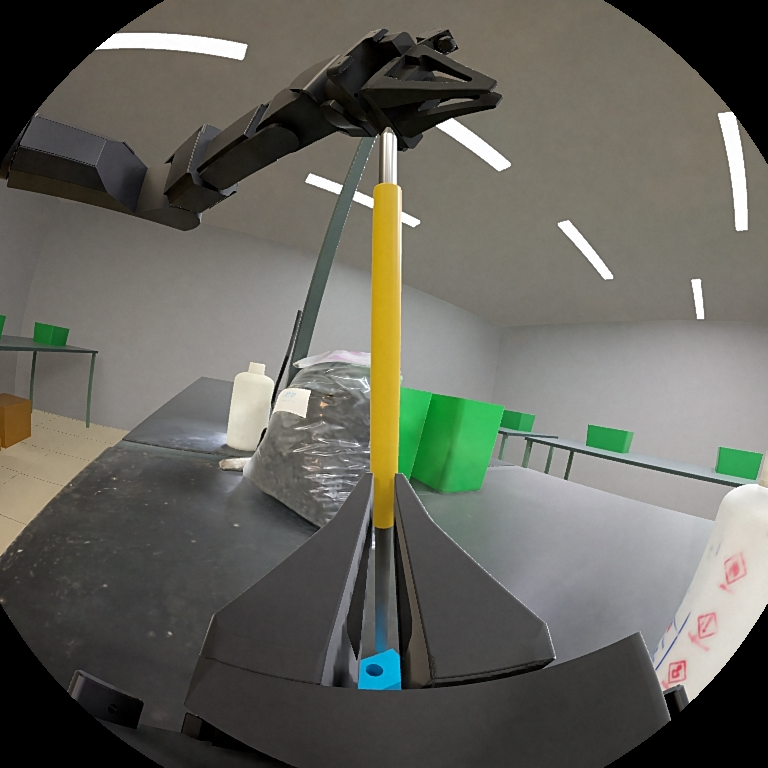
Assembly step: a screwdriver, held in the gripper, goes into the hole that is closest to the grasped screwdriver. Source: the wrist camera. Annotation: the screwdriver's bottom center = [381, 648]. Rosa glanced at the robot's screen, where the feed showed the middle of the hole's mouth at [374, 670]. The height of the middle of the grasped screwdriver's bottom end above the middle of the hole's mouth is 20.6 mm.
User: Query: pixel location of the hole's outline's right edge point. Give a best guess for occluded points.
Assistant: [383, 672]
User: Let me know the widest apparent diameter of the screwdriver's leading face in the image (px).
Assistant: 12
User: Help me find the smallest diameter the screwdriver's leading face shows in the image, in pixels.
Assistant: 9
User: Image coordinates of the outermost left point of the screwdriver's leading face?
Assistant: [375, 647]
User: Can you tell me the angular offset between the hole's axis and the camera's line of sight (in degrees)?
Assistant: 38
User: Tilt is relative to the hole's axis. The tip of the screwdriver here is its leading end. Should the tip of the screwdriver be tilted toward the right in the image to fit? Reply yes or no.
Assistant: no
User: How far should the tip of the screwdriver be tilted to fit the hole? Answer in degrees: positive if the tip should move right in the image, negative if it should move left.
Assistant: -8°
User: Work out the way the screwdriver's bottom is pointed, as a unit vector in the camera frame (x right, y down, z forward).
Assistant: [-0.01, 0.99, 0.13]
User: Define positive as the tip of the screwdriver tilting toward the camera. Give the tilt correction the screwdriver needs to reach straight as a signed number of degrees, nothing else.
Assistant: 10
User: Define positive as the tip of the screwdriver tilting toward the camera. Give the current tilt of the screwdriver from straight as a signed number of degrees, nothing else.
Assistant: -10
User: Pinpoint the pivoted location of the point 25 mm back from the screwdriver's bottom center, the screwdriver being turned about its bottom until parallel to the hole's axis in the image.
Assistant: [389, 620]
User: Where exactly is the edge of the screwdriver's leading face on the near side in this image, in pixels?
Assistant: [380, 653]
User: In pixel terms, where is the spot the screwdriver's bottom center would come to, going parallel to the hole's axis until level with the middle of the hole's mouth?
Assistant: [375, 668]
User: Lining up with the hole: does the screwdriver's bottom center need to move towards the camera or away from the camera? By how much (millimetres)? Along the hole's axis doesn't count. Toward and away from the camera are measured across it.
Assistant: 1.6 mm towards
